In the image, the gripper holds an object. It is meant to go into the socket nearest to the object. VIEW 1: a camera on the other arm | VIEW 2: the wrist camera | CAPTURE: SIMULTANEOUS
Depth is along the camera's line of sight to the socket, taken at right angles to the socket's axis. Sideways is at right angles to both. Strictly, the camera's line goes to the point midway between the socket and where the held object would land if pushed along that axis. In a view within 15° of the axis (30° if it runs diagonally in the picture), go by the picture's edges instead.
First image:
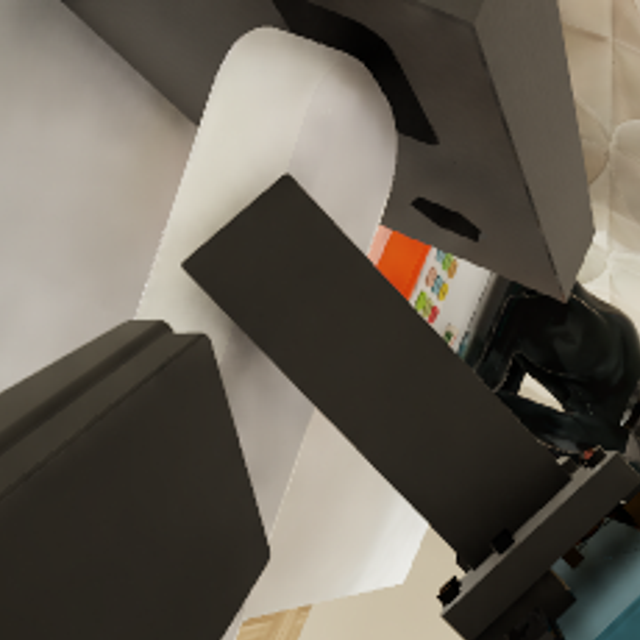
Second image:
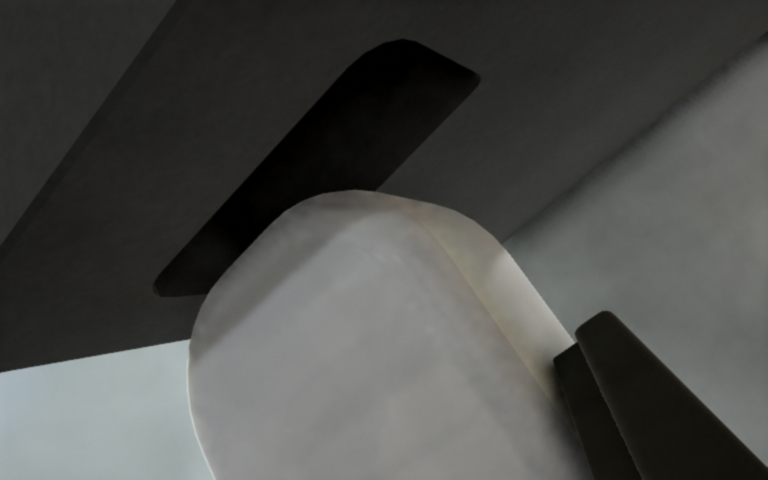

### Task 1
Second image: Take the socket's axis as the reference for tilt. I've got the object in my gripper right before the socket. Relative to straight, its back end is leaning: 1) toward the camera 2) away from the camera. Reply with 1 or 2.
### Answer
1
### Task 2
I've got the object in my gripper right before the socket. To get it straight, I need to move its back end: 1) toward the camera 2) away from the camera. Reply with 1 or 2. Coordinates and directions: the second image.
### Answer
2
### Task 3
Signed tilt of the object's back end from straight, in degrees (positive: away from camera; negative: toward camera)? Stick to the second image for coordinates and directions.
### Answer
-4°
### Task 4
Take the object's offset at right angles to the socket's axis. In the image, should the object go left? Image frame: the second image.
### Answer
No
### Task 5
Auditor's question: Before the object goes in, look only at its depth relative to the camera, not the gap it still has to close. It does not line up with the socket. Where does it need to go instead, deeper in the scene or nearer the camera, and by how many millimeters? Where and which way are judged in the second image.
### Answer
Nearer the camera, 5 mm
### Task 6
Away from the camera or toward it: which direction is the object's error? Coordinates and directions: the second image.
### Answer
Away from the camera.
